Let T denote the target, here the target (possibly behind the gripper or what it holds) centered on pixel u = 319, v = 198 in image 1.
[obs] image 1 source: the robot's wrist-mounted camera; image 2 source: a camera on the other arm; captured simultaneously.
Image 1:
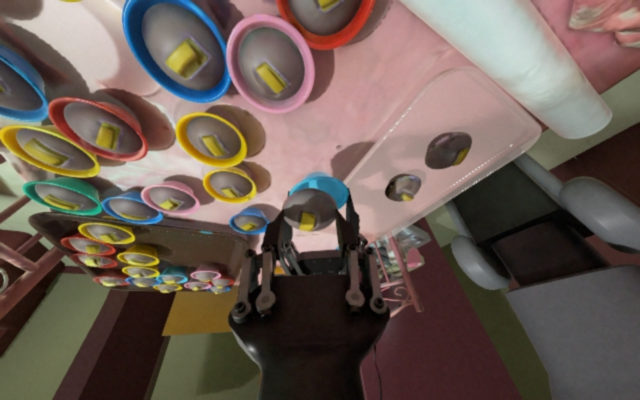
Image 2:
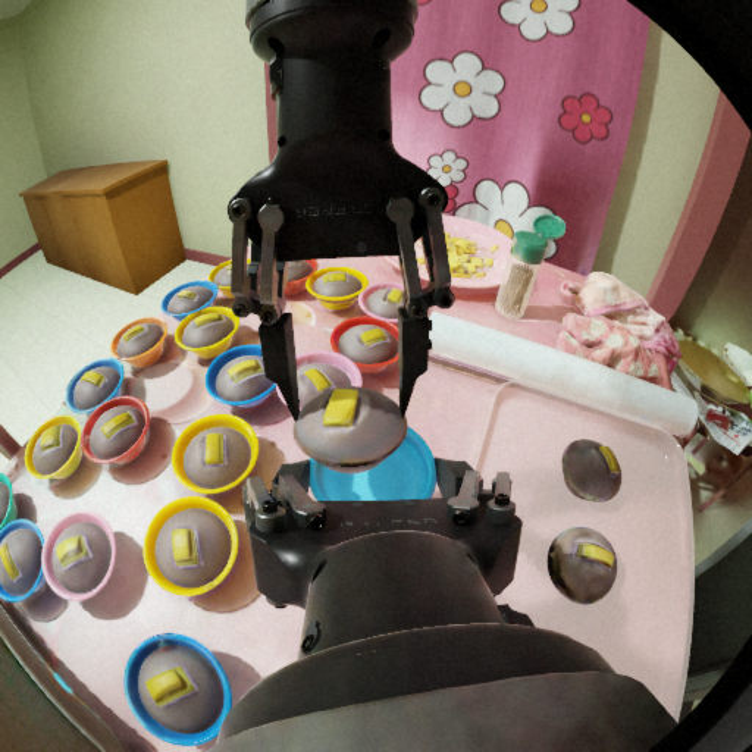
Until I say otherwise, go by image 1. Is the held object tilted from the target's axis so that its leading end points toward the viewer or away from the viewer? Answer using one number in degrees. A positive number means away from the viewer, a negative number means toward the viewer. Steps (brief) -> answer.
Leading end at x=310, y=201
30 mm back along its center line: x=310, y=219
If it were straight, that would be at x=312, y=223
The difference has a component of 3.3 px toward the viewer
At about 0.49 px/mm, that's 3.3 / 0.49 = 6.7 mm
Its rear end leans asin(6.7 / 30) = 13° that way, so its leading end points away from the viewer
So: 13

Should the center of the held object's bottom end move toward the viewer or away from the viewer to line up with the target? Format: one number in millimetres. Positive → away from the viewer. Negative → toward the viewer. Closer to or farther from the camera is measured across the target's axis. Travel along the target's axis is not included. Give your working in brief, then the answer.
Image 1: leading end at x=310, y=201, target at x=319, y=198
Image 2: leading end at x=352, y=447, target at x=373, y=467
Let g be the gap along the axis, d the offset away from image 1's camera, and s the offset to the right in image 1
s ≈ -11.2 mm
In image 1 it looks 1.9 mm out along the axis: 0.78 g + 0.62 d + 0.02 s = 1.9
In image 2 it looks 10.2 mm out along the axis: 0.5 g - 0.85 d + 0.15 s = 10.2
Solving: g = 9.4 mm, d = -8.4 mm
So: 8.4

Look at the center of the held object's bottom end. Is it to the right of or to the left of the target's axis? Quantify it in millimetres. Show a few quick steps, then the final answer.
Leading end at x=310, y=201, target at x=319, y=198
Gap along the axis ≈ 9.3 mm
Pushed straight in, it lands at x=309, y=195
Its miss has a component of 9.0 px to the left
Scale that way ≈ 0.8 px/mm
Offset = 9.0 / 0.8 = 11.2 mm
So: Left, 11.2 mm

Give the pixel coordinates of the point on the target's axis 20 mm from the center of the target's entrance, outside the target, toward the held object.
x=320, y=211

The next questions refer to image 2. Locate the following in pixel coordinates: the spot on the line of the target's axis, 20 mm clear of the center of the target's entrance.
x=374, y=448

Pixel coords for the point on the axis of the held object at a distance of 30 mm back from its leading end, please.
x=349, y=407

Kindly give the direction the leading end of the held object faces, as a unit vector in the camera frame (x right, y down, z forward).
[0.02, 0.83, 0.55]

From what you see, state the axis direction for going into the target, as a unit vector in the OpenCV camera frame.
[-0.04, 0.69, 0.72]

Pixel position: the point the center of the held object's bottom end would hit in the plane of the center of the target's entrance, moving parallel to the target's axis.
x=352, y=456

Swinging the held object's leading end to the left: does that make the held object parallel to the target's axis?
Yes
